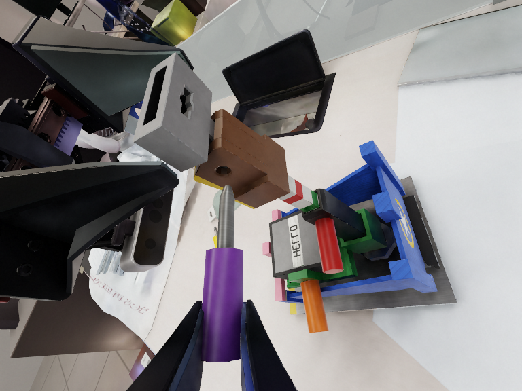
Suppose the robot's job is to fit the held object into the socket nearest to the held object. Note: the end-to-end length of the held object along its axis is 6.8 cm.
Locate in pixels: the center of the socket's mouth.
(223, 171)
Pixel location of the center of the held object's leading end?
(227, 186)
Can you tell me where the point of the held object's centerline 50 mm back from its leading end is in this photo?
(223, 303)
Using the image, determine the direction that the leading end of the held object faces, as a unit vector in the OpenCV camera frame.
[-0.02, -0.92, 0.40]
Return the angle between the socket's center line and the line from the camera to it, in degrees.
55.4°
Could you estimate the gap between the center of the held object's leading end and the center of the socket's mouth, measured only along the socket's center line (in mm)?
11.2 mm
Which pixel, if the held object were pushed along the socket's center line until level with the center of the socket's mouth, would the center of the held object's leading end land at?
(228, 166)
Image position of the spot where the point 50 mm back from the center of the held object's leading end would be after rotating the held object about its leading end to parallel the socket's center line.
(225, 302)
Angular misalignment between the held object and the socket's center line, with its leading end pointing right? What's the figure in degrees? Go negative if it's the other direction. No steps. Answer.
1.0
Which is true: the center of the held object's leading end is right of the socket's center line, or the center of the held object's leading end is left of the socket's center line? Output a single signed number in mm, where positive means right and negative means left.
2.3
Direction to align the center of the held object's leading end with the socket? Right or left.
Left
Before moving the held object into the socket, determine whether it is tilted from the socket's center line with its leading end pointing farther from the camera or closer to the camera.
Closer
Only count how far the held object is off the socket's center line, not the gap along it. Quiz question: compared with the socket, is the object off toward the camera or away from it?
Toward it
